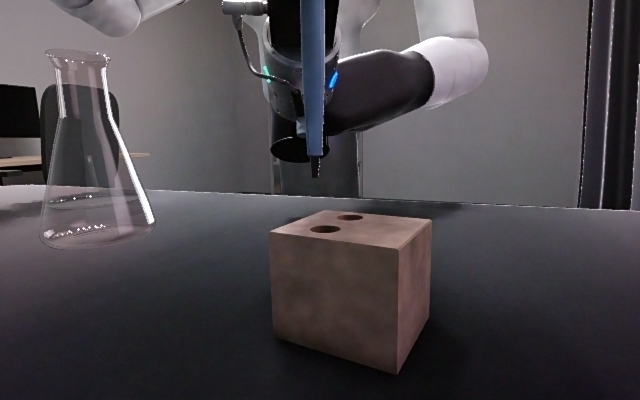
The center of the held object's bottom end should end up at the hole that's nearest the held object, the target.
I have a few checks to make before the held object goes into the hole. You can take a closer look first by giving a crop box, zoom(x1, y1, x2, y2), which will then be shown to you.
zoom(210, 70, 400, 260)
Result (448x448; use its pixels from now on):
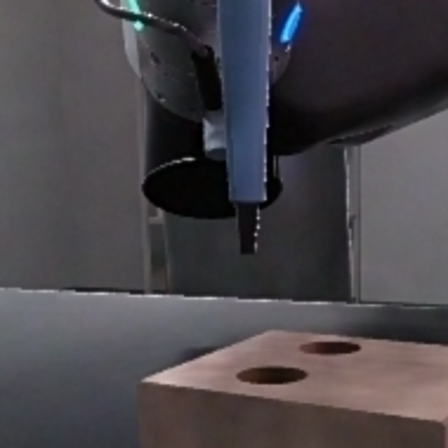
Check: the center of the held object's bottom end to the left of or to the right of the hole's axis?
Left
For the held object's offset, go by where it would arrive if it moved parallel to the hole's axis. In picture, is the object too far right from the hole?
No
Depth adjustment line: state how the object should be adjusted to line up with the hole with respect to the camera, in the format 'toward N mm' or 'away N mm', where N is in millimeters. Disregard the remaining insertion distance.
toward 3 mm
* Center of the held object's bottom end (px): (247, 253)
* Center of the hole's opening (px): (271, 375)
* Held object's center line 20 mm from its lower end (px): (245, 132)
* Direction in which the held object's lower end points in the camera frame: [0.01, 0.99, 0.15]
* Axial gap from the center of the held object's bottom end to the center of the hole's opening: 21 mm
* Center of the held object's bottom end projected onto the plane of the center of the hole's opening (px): (250, 371)
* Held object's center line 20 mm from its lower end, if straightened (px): (244, 132)
